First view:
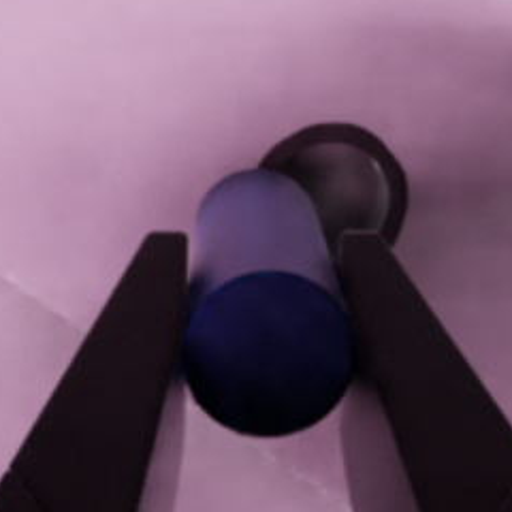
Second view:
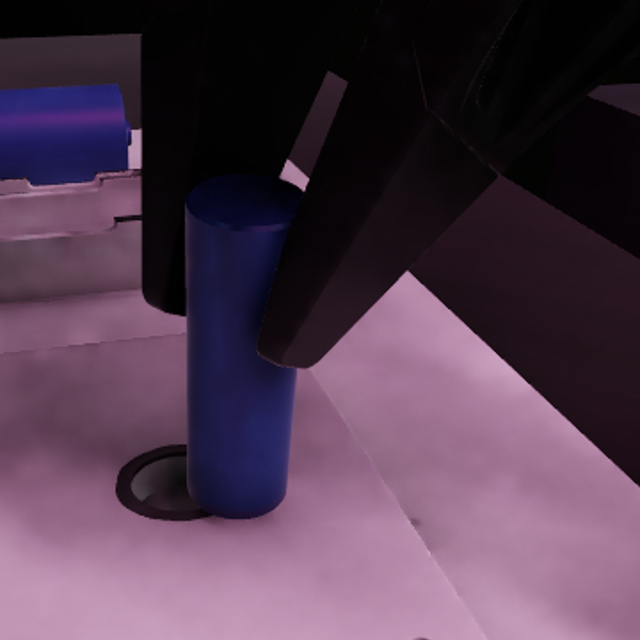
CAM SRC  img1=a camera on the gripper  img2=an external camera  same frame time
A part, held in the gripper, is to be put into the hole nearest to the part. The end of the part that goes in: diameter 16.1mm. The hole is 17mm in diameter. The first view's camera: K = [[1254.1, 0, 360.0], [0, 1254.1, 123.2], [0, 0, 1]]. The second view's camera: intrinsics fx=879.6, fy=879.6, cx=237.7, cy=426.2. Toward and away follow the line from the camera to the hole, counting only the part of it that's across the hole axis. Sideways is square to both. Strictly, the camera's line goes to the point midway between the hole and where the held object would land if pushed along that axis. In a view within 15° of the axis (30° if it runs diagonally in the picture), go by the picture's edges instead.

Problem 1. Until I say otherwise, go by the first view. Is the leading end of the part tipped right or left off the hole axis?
Right
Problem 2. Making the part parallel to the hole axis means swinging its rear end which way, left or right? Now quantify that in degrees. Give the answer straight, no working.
Right, 3.5°
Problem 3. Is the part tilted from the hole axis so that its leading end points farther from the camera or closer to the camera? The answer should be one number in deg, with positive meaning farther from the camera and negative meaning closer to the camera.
7.5
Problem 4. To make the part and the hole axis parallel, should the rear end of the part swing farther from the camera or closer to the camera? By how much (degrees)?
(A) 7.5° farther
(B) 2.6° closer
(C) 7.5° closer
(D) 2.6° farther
A
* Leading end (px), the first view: (256, 228)
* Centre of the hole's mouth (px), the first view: (328, 205)
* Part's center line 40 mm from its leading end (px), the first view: (265, 322)
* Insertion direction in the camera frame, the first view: [-0.22, -0.23, 0.95]
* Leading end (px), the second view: (237, 486)
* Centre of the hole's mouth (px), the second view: (182, 480)
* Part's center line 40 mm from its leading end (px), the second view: (246, 266)
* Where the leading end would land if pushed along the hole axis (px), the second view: (237, 494)
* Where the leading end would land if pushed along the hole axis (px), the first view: (254, 224)
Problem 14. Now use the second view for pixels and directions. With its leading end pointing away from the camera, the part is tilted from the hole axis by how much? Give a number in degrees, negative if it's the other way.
8.1
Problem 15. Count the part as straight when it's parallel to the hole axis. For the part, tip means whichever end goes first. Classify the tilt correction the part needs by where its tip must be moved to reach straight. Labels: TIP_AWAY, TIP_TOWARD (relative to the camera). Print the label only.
TIP_TOWARD
